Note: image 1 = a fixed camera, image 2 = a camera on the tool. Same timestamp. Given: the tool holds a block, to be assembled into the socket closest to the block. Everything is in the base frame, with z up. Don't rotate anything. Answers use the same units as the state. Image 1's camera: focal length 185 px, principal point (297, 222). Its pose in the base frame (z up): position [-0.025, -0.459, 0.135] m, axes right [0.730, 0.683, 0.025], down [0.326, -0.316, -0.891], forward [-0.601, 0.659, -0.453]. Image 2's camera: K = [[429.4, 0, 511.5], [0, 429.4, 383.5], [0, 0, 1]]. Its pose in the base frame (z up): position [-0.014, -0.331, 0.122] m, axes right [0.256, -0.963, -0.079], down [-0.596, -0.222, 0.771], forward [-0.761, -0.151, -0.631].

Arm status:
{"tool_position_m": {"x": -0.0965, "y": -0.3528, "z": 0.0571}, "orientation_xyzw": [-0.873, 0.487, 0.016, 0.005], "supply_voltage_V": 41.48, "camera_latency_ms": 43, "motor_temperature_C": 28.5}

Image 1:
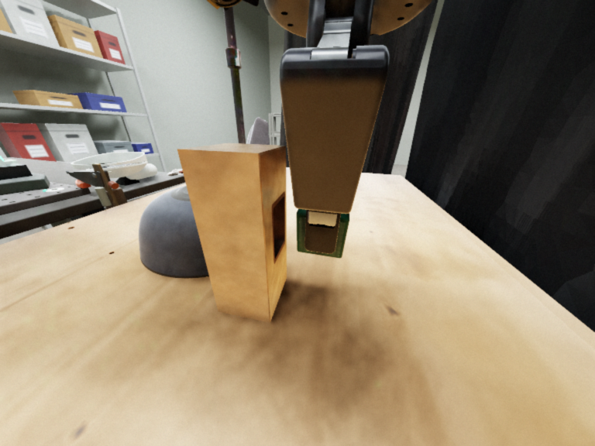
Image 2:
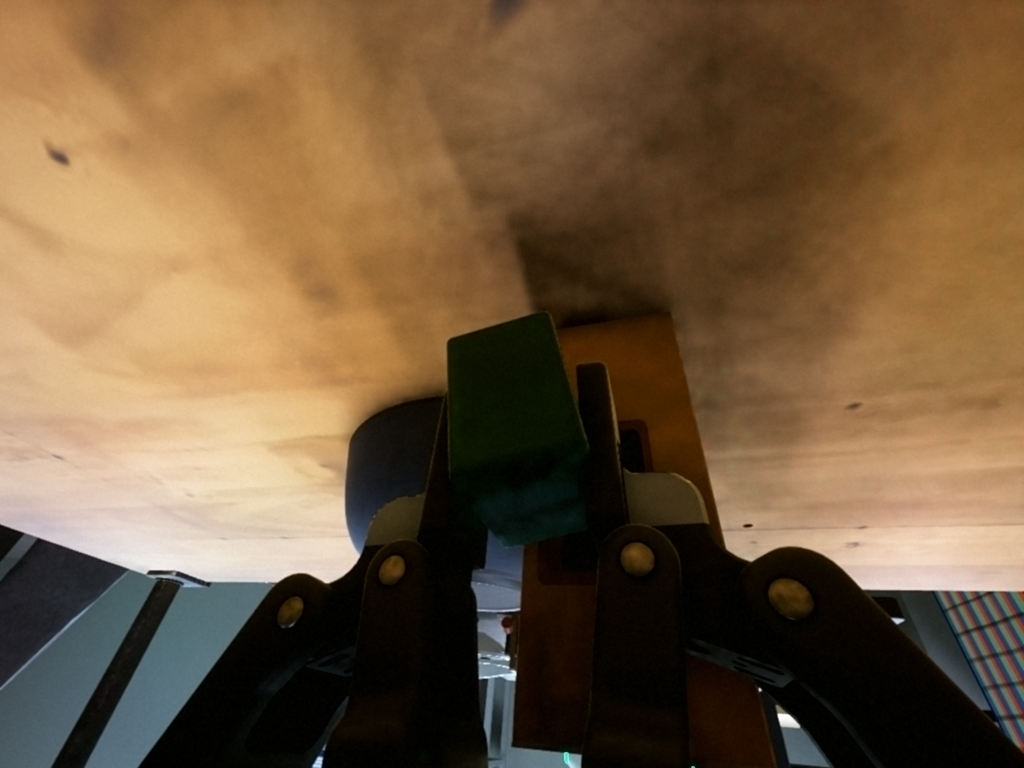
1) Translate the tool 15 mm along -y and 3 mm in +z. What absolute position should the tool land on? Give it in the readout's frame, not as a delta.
{"x": -0.0965, "y": -0.3678, "z": 0.0601}
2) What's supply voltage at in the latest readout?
41.48 V
